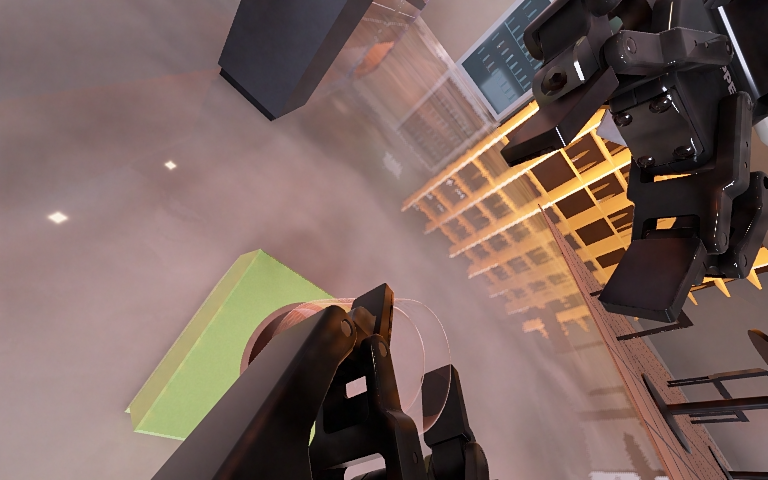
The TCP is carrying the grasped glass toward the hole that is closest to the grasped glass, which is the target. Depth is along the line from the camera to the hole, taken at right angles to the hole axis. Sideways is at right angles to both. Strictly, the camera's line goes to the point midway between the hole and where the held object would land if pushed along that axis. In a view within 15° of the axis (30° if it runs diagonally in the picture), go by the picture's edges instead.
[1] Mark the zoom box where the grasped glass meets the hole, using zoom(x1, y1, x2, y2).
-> zoom(200, 210, 470, 480)
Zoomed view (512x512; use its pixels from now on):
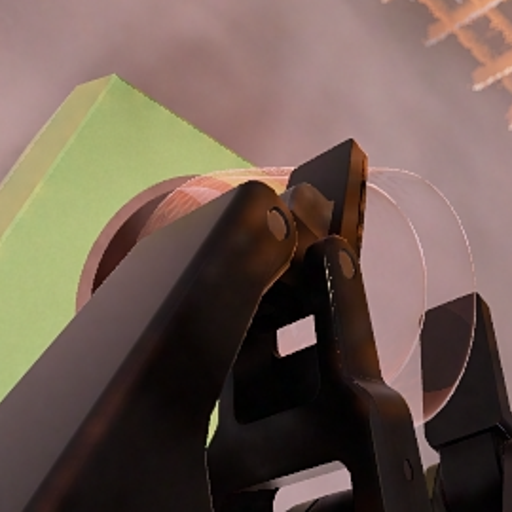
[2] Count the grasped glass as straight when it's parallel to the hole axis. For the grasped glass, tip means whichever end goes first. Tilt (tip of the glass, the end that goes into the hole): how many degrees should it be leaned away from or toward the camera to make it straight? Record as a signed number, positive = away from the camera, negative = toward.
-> -5°
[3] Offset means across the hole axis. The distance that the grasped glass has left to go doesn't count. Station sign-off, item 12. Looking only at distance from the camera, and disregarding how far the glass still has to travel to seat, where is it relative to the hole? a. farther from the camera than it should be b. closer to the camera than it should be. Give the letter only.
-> b
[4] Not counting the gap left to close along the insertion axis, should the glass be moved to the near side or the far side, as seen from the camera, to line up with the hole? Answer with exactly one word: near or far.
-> far
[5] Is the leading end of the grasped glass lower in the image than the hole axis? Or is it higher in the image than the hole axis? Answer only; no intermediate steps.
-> higher
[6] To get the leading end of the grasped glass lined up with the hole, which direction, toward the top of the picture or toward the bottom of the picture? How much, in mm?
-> down, 6.5 mm
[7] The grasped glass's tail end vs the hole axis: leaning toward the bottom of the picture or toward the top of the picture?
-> up
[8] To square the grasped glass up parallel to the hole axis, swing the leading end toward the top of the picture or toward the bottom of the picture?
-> up
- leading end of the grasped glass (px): (227, 272)
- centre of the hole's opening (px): (186, 279)
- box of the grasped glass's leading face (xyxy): [124, 171, 306, 391]
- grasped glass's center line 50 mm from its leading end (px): (306, 280)
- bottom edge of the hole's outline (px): (147, 383)
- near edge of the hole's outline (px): (101, 256)
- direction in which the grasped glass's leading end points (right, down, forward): [-0.68, 0.26, 0.69]
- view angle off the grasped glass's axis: 30 degrees
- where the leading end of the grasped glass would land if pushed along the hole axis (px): (182, 261)
